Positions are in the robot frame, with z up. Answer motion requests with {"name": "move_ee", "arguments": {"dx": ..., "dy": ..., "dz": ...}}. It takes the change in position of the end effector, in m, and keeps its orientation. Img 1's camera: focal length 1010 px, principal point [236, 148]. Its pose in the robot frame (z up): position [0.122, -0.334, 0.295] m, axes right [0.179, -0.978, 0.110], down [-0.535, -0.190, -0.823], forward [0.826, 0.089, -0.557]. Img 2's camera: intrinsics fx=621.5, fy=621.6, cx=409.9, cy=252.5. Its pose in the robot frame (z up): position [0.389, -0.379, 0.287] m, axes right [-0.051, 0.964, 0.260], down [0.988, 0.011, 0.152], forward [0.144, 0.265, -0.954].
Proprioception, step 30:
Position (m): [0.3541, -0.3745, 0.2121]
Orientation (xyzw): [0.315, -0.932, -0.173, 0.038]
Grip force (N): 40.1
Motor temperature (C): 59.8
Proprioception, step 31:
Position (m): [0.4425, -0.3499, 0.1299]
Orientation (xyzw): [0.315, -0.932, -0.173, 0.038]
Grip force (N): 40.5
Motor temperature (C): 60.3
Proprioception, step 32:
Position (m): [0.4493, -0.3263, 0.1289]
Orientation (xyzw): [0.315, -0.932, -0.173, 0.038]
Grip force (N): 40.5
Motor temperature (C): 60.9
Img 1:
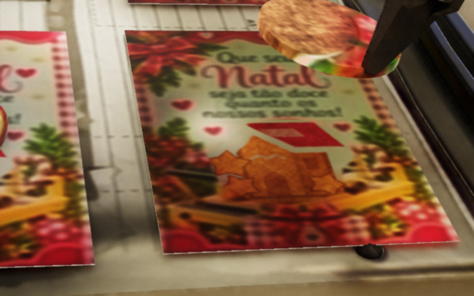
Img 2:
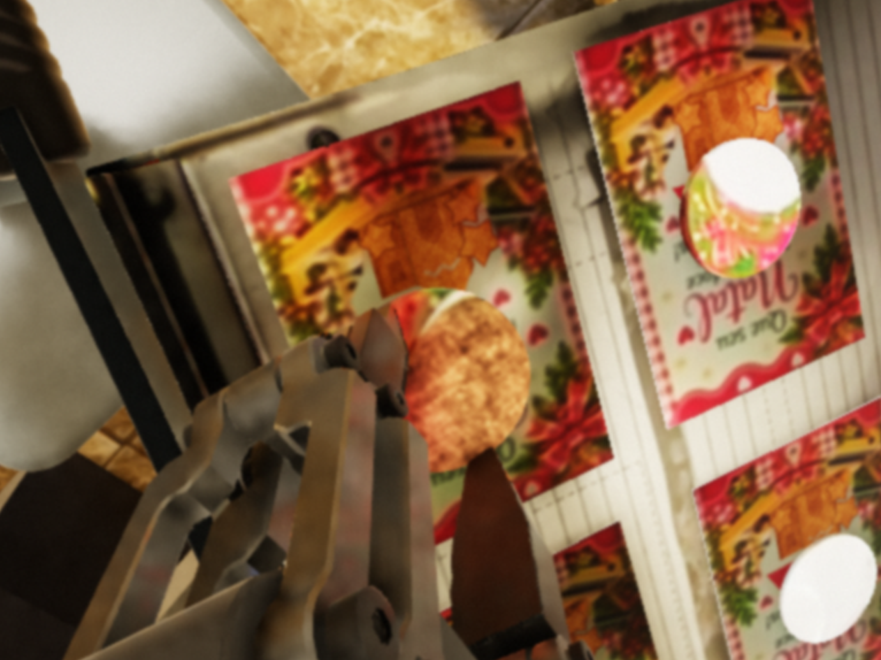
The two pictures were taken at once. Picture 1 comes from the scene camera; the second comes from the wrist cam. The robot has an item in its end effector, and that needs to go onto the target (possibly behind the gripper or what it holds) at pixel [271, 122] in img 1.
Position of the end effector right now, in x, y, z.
[0.4493, -0.3263, 0.1289]
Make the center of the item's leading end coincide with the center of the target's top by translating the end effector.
{"name": "move_ee", "arguments": {"dx": -0.0009, "dy": 0.0155, "dz": -0.0381}}
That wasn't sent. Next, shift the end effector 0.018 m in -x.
{"name": "move_ee", "arguments": {"dx": -0.0180, "dy": 0.0000, "dz": 0.0000}}
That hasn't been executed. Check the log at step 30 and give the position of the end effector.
[0.3541, -0.3745, 0.2121]
